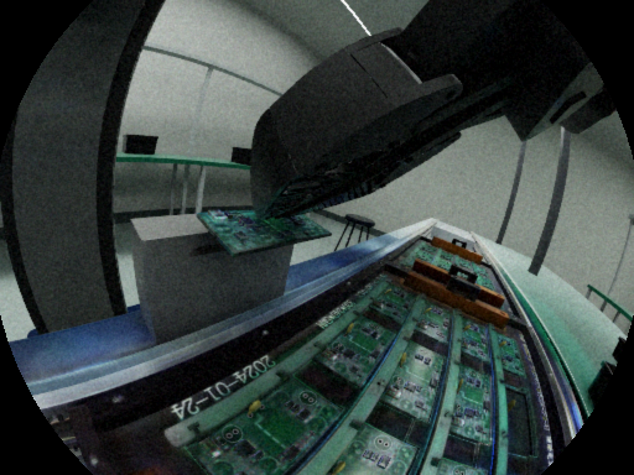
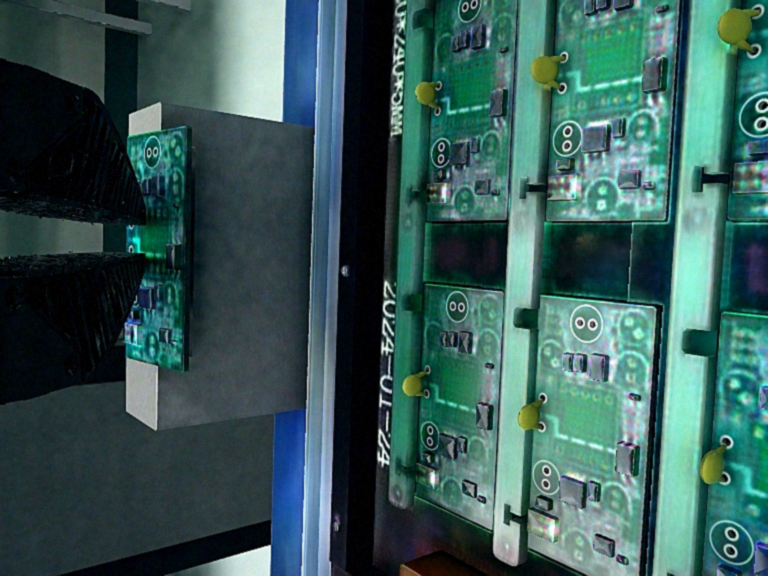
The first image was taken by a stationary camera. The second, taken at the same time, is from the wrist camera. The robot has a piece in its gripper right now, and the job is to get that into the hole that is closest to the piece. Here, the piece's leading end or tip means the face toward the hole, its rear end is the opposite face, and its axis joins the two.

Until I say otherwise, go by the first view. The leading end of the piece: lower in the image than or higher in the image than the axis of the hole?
Higher
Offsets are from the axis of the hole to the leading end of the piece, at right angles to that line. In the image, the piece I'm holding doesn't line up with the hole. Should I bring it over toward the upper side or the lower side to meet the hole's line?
lower
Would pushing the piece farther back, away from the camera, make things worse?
No
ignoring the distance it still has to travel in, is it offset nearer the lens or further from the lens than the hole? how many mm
nearer the lens, 7.8 mm
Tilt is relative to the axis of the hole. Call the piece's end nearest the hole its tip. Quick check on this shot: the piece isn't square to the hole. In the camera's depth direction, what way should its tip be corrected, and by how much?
Away from the camera, 5°
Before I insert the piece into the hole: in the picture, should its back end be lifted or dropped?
Lifted
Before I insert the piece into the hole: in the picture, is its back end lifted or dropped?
Dropped
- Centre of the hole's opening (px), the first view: (244, 243)
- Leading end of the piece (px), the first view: (253, 209)
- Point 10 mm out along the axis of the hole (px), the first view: (255, 250)
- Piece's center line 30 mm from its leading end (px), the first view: (292, 238)
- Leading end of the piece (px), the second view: (126, 248)
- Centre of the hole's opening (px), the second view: (186, 252)
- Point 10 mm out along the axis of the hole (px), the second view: (199, 253)
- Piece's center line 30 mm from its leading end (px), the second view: (181, 250)
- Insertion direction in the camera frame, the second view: [-0.63, -0.07, 0.78]
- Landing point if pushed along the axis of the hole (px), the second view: (124, 247)
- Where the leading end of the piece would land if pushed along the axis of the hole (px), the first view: (251, 208)
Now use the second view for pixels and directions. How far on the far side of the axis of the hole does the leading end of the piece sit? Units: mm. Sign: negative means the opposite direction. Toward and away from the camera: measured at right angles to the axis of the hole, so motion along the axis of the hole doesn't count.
-19.7
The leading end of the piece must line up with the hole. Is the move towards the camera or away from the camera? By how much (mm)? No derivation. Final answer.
Away, 19.7 mm
